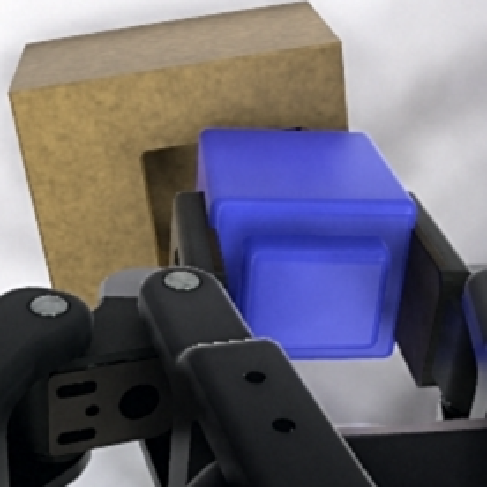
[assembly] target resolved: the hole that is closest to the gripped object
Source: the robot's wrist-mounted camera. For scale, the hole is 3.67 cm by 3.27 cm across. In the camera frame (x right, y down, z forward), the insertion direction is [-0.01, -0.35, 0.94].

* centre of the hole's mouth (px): (233, 207)
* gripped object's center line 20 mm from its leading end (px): (293, 239)
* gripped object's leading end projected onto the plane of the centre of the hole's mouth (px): (277, 192)
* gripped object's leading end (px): (279, 198)
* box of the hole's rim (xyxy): [138, 125, 321, 283]
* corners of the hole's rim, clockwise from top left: (138, 151), (310, 125), (321, 258), (160, 283)
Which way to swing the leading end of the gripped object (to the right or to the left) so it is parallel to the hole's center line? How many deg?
left, 0.7°
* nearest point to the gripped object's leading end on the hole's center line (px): (235, 213)
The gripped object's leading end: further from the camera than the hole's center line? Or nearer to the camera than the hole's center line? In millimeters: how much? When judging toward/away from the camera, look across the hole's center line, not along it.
nearer, 0.3 mm
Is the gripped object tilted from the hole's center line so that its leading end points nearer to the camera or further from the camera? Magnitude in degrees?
further, 3.1°
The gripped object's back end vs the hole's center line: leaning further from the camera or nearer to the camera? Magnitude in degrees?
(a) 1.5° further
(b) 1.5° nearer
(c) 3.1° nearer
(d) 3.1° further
c
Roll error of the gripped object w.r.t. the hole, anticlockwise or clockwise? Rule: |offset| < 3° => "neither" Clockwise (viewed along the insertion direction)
clockwise
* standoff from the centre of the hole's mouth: 3.1 mm
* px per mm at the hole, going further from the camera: 4.1
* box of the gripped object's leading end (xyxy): [192, 125, 368, 265]
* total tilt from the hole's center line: 3.2°
